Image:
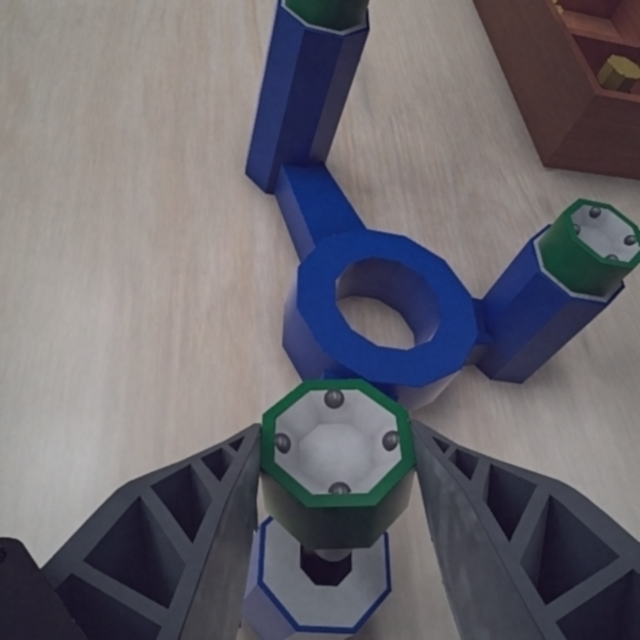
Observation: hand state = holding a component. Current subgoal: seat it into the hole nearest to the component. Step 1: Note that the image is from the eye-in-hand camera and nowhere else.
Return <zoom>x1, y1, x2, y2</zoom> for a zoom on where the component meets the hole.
<zoom>260, 460, 440, 640</zoom>
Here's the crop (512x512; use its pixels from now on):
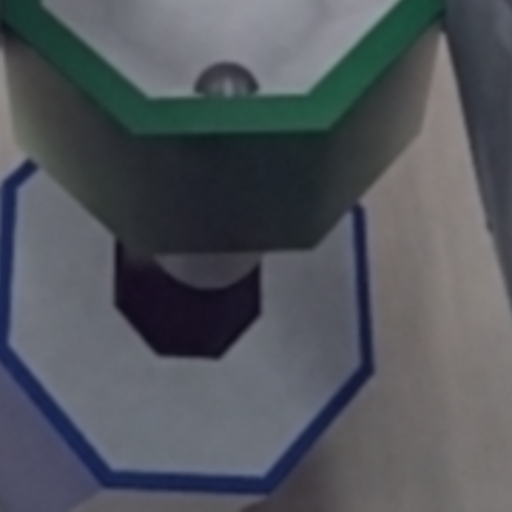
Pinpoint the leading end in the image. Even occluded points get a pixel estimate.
(207, 235)
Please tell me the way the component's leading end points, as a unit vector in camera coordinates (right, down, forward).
[0.00, 0.72, 0.69]
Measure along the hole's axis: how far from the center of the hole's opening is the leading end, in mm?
12.3 mm
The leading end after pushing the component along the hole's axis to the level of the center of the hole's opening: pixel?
(172, 268)
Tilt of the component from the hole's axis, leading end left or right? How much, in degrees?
Right, 14°
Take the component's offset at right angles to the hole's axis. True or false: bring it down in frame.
True
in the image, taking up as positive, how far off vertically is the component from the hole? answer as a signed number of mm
+0.6 mm
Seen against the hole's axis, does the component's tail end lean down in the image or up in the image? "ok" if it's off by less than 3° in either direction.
Up
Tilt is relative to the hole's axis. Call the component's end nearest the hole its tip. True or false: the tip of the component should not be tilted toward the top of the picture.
False
